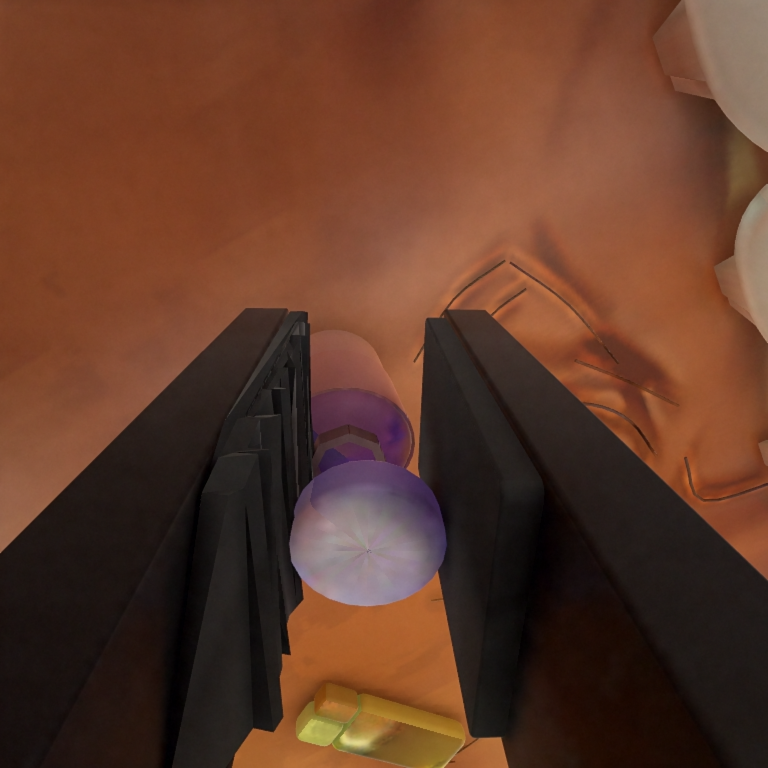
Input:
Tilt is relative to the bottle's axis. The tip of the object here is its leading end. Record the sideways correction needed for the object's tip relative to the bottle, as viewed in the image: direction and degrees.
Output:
Left, 5°

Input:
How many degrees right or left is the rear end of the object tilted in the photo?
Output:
5° left.

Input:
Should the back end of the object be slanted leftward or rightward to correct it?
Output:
It should be slanted rightward.

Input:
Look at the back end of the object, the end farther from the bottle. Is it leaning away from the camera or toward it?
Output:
Toward it

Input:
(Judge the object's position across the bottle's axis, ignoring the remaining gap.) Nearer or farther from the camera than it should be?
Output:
nearer

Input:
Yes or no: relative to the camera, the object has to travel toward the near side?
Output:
No

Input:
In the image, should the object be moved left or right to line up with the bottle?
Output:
Left

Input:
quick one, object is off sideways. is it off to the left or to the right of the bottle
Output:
to the right
